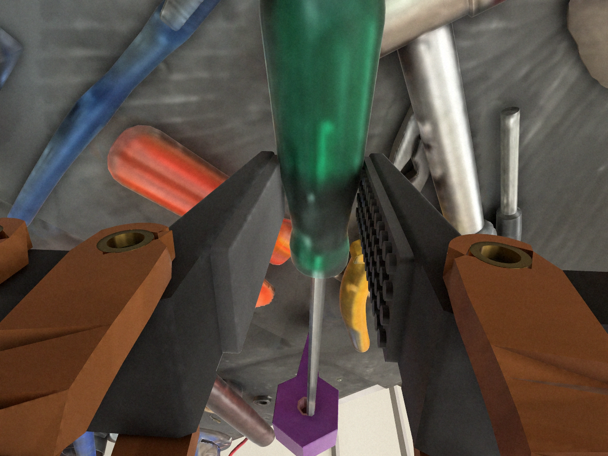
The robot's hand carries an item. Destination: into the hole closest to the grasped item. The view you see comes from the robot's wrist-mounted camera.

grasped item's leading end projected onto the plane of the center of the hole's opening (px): (310, 413)
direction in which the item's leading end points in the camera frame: [0.01, 0.77, 0.64]
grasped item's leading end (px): (310, 412)
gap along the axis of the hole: 0.21 cm
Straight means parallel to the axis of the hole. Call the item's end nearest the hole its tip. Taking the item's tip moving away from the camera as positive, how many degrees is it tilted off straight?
-3°
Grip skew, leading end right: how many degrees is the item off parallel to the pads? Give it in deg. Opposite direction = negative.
0
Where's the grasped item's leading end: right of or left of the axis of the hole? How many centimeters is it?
right, 0.25 cm
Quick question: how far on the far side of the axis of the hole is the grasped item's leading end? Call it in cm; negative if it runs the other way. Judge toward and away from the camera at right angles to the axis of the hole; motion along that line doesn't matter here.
-0.48
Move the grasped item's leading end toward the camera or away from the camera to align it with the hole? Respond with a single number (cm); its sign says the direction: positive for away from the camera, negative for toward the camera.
0.48
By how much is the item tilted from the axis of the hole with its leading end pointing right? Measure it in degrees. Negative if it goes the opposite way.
-1
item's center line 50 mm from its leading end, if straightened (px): (310, 378)
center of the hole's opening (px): (306, 405)
